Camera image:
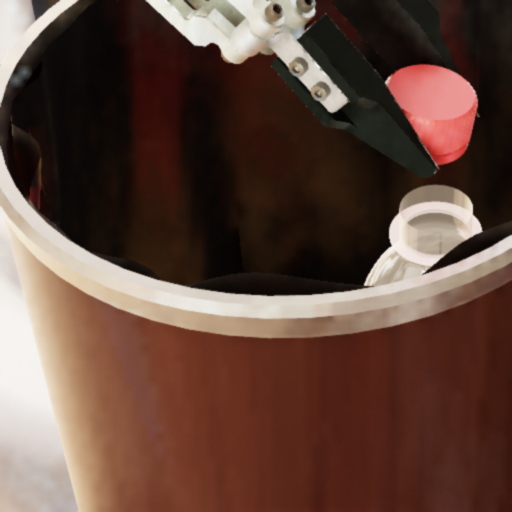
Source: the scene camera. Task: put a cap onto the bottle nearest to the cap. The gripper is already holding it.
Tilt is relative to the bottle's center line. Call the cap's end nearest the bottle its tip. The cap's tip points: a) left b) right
a
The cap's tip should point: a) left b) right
b
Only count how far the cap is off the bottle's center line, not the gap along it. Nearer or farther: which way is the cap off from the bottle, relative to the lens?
Nearer
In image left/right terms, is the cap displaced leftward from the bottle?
Yes
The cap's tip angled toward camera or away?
away
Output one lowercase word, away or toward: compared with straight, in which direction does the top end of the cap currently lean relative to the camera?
toward
